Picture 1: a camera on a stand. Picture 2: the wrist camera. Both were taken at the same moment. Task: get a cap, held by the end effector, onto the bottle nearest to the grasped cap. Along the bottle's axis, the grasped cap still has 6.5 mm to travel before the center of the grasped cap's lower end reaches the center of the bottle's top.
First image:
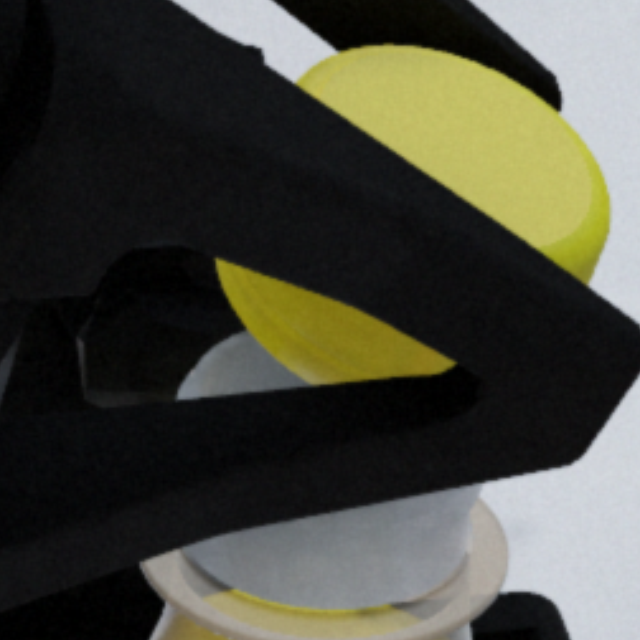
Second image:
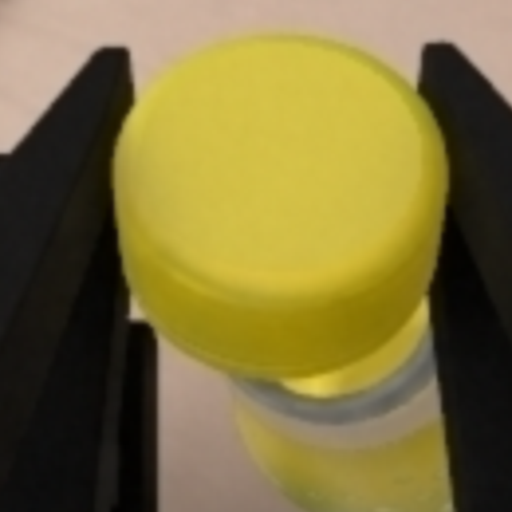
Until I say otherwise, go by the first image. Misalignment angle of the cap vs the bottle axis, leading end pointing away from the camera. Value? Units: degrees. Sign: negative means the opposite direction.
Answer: 9

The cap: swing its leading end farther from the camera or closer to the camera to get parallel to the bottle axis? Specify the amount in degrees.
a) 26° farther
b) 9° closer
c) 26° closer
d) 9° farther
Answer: b

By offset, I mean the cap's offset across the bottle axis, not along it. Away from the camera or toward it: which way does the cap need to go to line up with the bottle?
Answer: toward

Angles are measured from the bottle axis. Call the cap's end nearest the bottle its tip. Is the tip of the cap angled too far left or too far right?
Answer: Too far left

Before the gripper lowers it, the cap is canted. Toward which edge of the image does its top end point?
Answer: Right

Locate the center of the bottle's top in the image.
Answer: (333, 390)

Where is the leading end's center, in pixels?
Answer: (382, 302)

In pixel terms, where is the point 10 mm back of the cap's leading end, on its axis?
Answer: (423, 218)

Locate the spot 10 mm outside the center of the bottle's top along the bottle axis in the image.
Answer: (340, 291)

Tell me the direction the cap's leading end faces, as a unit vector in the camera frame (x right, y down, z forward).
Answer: [-0.36, 0.73, 0.58]

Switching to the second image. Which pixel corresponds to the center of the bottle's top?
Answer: (324, 297)

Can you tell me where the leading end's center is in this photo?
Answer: (279, 243)

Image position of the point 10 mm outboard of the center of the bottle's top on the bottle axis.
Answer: (306, 279)

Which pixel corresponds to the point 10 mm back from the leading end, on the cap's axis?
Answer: (280, 195)

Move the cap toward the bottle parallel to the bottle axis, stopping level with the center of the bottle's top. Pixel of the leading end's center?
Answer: (292, 257)

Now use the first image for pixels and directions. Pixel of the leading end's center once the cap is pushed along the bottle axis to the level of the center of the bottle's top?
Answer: (378, 367)
